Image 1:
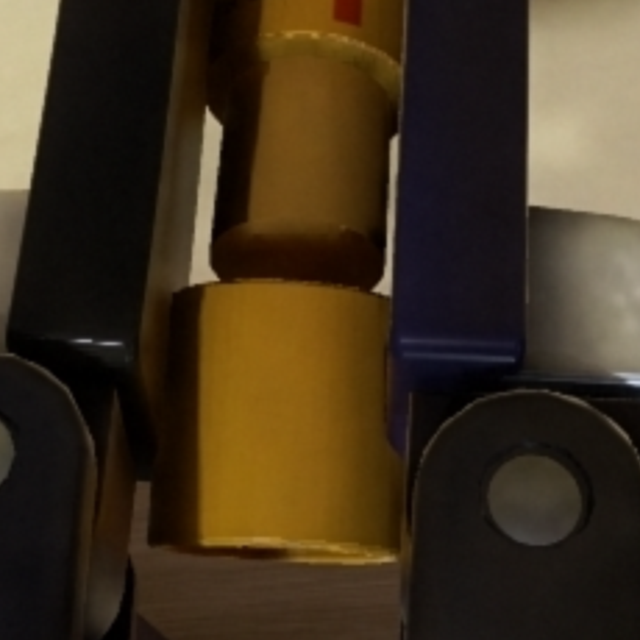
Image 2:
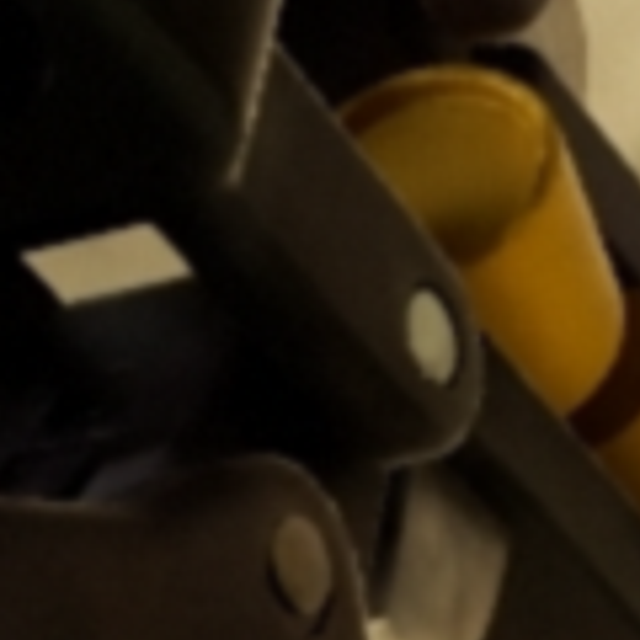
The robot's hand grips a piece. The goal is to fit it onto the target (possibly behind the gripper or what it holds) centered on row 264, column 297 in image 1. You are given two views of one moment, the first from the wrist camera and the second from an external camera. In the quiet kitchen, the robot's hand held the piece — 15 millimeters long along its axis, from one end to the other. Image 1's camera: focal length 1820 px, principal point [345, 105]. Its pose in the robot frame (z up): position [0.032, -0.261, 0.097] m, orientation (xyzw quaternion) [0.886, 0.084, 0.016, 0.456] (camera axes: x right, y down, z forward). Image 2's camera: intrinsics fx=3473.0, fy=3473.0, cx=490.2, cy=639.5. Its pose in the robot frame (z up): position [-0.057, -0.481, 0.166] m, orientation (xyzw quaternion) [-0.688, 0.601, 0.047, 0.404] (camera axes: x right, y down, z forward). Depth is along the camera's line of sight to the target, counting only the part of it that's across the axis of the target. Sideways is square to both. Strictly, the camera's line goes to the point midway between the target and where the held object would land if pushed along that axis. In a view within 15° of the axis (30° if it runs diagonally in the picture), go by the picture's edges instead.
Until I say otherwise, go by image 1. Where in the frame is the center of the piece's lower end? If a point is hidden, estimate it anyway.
[288, 302]
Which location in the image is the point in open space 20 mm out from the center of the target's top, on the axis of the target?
[275, 555]
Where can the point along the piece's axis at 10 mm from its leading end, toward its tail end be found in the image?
[279, 465]
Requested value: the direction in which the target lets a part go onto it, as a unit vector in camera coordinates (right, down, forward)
[0.05, -0.81, 0.58]
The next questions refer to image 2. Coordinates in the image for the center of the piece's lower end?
[495, 341]
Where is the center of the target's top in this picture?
[591, 371]
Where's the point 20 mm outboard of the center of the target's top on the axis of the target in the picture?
[394, 167]
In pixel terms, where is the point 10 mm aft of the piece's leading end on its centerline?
[448, 231]
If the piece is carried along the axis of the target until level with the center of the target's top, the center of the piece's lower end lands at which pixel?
[541, 387]
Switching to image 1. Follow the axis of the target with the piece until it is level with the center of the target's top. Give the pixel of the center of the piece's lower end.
[293, 236]
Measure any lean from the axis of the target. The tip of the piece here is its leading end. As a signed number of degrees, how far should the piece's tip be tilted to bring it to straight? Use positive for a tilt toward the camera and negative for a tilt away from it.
-19°
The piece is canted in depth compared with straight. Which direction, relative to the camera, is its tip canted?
Toward the camera
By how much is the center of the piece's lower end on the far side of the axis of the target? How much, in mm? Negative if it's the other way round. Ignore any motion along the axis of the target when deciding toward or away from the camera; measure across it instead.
-3
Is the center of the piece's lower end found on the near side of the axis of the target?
yes
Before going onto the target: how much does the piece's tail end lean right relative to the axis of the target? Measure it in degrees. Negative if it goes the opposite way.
1
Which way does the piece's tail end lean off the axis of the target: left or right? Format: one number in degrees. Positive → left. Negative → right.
-1
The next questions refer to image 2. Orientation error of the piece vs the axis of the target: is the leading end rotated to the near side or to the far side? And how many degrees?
12 deg to the far side
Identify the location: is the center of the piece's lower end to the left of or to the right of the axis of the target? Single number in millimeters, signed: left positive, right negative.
3
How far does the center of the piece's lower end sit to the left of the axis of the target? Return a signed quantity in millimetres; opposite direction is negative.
3
